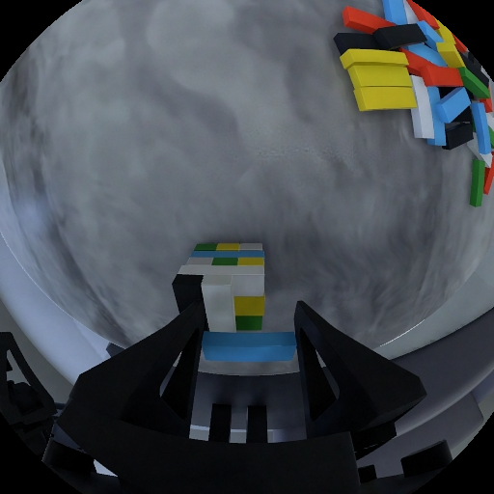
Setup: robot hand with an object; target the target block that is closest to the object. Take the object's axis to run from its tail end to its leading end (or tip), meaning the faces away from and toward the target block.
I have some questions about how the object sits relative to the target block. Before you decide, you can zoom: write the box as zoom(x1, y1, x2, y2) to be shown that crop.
zoom(200, 270, 330, 400)
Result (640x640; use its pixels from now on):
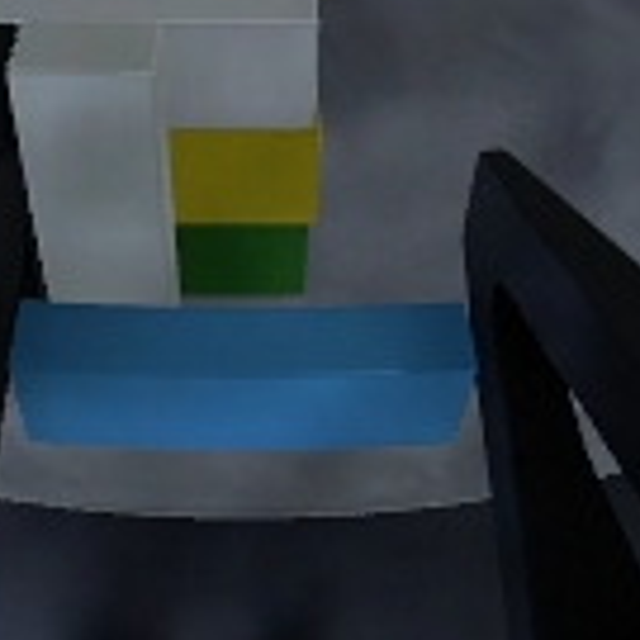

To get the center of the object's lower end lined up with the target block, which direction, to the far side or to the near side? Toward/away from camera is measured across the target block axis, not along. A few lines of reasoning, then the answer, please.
Leading end at [242, 346], target block at [245, 182]
Gap along the axis ≈ 20.5 mm
Pushed straight on, it lands at [243, 226]
Its miss has a component of 43.3 px to the far side
Scale that way ≈ 5.32 px/mm
Offset = 43.3 / 5.32 = 8.1 mm
Answer: near side

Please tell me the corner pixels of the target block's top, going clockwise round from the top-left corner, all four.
[165, 134], [323, 132], [319, 226], [173, 227]

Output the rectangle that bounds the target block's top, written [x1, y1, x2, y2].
[165, 132, 323, 227]

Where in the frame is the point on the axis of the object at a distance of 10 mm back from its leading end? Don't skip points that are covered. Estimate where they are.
[242, 415]

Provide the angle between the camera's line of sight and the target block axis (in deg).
44 degrees

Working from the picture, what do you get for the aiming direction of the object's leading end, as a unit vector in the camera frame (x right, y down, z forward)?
[0.00, -0.45, 0.89]

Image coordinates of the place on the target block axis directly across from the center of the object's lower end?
[244, 304]

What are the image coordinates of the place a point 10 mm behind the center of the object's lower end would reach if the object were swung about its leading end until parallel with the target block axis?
[241, 415]
